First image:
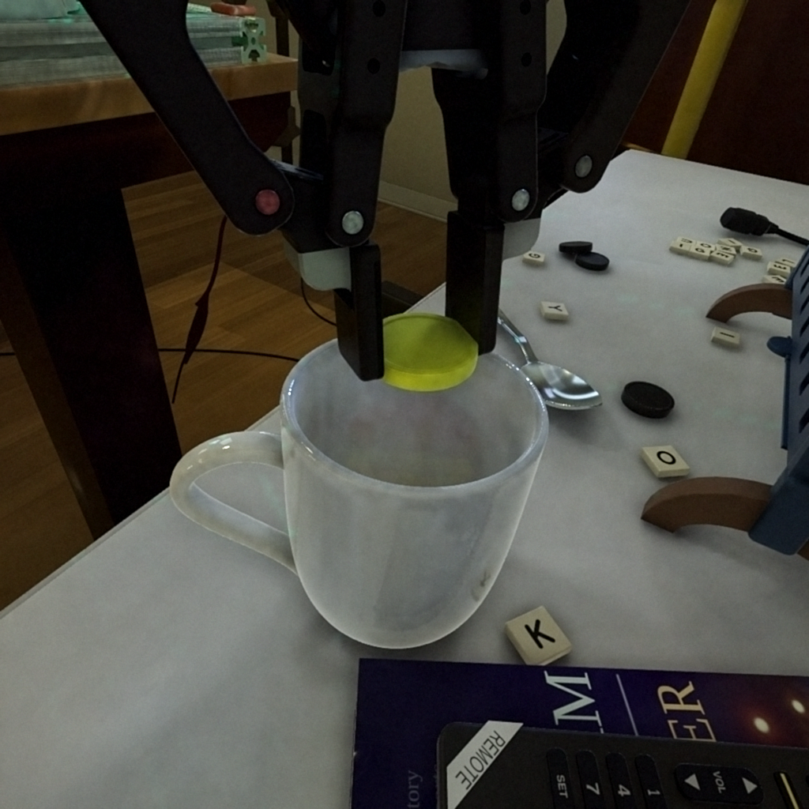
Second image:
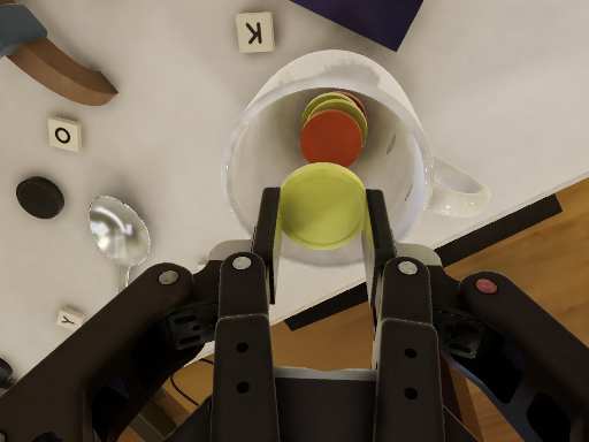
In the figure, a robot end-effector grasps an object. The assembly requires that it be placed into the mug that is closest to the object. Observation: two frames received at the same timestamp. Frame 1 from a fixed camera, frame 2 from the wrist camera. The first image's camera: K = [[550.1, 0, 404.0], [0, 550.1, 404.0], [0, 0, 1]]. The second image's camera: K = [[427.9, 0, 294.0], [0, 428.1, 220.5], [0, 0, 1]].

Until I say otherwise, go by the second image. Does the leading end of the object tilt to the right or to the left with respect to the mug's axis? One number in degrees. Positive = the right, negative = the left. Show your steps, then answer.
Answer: Leading end at [322, 204]
10 mm back along its center line: [322, 217]
If it were straight, that would be at [320, 217]
The difference has a component of 1.9 px to the right
At about 2.93 px/mm, that's 1.9 / 2.93 = 0.6 mm
Its tail end leans asin(0.6 / 10) = 3° that way, so its leading end points to the left
So: -3

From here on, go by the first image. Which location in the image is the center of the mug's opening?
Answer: [416, 395]

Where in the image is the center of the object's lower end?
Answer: [420, 357]

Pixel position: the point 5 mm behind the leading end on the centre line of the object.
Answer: [421, 343]

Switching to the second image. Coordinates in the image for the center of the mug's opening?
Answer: [324, 186]

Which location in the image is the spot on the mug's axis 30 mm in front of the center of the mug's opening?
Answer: [319, 225]

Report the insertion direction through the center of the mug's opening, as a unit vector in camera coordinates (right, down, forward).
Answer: [0.12, -0.50, 0.86]

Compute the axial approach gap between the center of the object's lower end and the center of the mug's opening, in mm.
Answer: 13.7

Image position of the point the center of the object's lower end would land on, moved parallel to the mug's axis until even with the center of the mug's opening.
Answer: [324, 187]

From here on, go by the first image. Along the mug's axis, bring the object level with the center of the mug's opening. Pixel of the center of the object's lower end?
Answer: [415, 394]
